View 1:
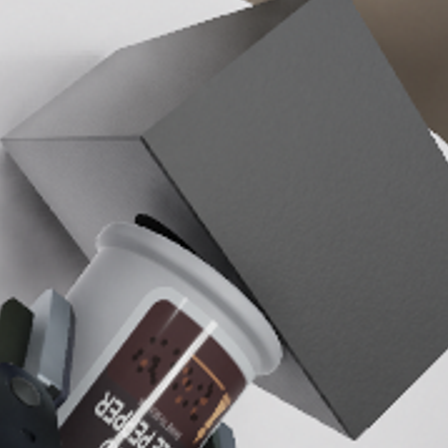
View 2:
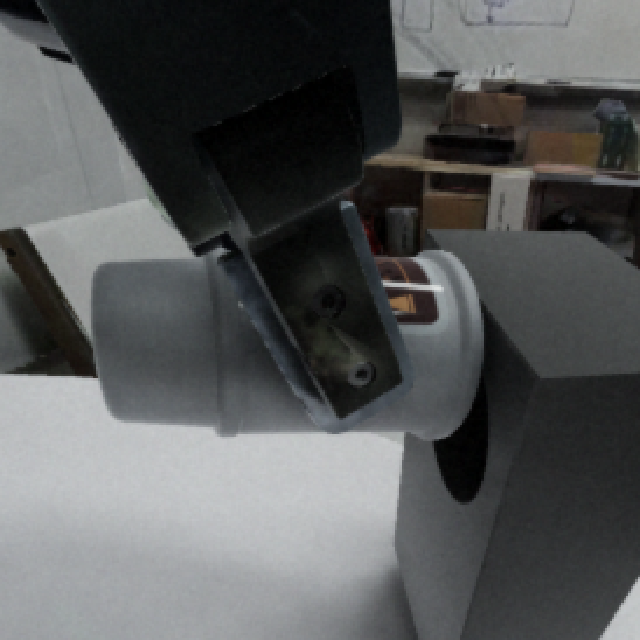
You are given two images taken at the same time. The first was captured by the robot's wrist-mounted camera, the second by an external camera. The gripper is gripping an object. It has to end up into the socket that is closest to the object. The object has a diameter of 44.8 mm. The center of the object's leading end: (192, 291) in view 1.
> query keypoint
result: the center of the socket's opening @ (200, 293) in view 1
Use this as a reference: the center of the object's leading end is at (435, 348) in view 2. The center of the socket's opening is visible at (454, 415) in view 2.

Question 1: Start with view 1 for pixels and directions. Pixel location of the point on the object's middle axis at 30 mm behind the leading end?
(101, 410)

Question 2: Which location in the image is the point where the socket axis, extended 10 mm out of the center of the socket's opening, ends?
(167, 322)

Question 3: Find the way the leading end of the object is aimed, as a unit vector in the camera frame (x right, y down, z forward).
[0.61, -0.73, 0.32]

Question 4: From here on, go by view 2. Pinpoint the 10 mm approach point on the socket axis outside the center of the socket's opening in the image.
(416, 418)

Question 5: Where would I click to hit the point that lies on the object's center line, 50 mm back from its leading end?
(218, 348)

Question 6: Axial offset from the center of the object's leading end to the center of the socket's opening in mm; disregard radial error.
5 mm

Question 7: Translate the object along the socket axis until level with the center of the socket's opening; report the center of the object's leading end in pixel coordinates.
(453, 347)

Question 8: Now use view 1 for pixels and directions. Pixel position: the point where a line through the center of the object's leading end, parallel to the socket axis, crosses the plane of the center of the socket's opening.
(210, 276)

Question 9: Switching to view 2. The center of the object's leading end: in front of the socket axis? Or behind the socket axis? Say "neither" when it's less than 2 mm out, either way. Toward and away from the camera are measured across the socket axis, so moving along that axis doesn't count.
In front

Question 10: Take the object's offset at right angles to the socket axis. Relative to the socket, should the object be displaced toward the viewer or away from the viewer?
Away from the viewer

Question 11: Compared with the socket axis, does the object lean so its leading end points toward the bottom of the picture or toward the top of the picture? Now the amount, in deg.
Down, 1.2°

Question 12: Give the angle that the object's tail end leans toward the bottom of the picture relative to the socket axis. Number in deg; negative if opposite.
-1.2

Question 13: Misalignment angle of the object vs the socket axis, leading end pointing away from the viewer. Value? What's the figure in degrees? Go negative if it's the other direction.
11.4

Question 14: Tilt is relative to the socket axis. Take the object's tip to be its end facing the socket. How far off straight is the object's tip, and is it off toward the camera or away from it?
11.4°, away from the camera

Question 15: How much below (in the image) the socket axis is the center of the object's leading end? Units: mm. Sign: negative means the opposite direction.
-17

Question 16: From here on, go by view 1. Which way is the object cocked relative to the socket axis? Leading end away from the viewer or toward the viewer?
Away

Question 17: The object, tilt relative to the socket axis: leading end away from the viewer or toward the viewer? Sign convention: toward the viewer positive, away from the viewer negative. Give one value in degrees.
-3.7
